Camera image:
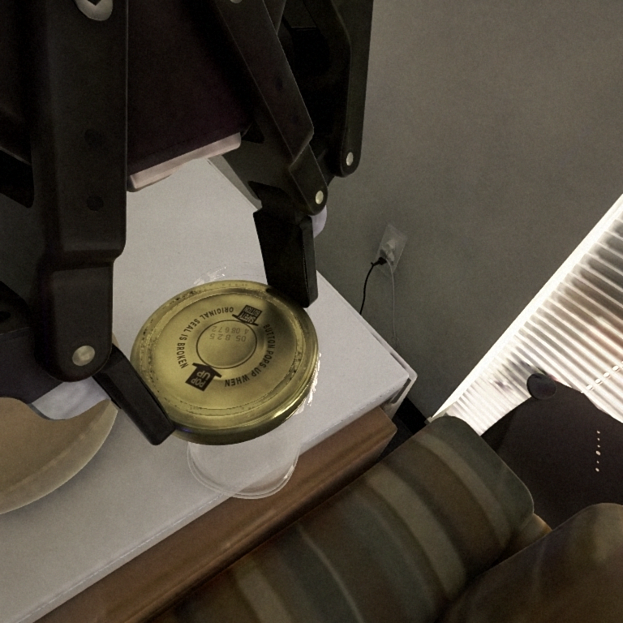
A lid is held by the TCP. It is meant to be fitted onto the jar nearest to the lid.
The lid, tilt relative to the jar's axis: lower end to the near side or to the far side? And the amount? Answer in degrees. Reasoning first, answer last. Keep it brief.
Lower end at (230, 357)
10 mm back along its center line: (226, 342)
If it were straight, that would be at (229, 341)
The difference has a component of 0.9 px to the near side
At about 2.19 px/mm, that's 0.9 / 2.19 = 0.4 mm
Its upper end leans asin(0.4 / 10) = 2° that way, so its lower end points to the far side
Answer: far side, 2°
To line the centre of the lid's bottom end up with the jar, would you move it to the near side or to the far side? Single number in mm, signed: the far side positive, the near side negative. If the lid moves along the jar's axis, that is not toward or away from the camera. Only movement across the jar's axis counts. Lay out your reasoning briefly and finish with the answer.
Lower end at (230, 357), jar at (247, 300)
Gap along the axis ≈ 4.5 mm
Pushed straight on, it lands at (230, 364)
Its miss has a component of 62.1 px to the near side
Scale that way ≈ 1.8 px/mm
Offset = 62.1 / 1.8 = 34.5 mm
Answer: 34.5
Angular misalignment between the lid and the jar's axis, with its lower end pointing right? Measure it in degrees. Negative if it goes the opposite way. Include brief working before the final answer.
Lower end at (230, 357)
10 mm back along its center line: (226, 342)
If it were straight, that would be at (229, 341)
The difference has a component of 2.3 px left
At about 2.85 px/mm, that's 2.3 / 2.85 = 0.8 mm
Its upper end leans asin(0.8 / 10) = 5° that way, so its lower end points right
Answer: 5
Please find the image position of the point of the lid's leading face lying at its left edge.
(137, 366)
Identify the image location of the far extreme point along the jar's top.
(245, 261)
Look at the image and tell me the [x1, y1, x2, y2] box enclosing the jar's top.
[181, 261, 308, 351]
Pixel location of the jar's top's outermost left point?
(181, 302)
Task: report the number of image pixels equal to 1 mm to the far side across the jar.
1.5
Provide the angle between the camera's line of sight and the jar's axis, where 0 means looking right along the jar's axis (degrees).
44°
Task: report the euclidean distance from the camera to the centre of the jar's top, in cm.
16.3 cm
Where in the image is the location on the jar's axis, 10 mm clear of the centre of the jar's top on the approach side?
(247, 285)
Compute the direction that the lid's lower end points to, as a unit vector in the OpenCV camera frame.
[-0.06, 0.65, 0.76]
